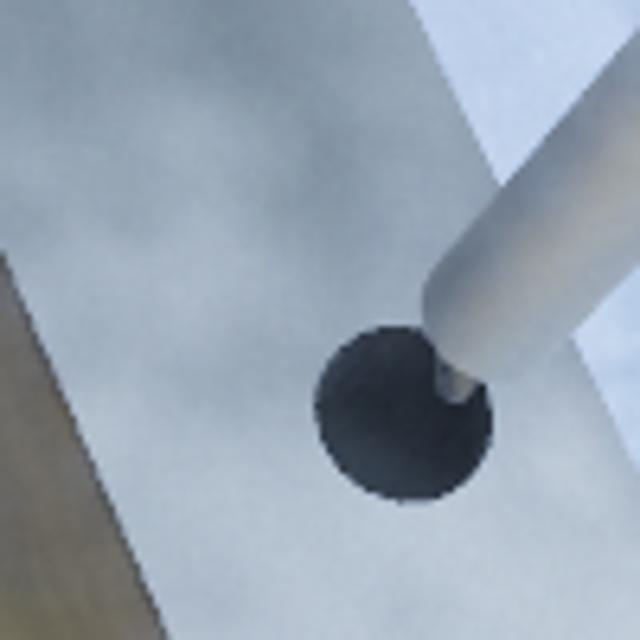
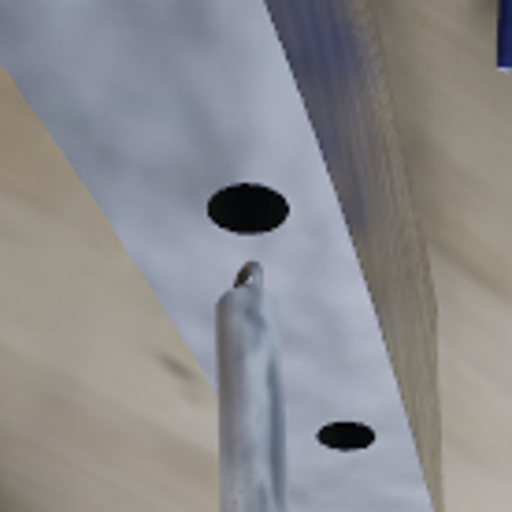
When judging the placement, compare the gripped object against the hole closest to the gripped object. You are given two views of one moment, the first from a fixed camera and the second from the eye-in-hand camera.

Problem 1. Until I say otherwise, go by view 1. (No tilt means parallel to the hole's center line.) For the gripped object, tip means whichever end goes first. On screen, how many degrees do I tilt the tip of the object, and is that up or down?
2°, up
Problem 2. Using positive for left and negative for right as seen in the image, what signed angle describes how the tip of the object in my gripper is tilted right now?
3°
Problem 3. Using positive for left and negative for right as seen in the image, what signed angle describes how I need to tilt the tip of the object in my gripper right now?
-3°
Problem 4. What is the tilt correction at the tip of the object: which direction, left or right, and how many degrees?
Right, 3°
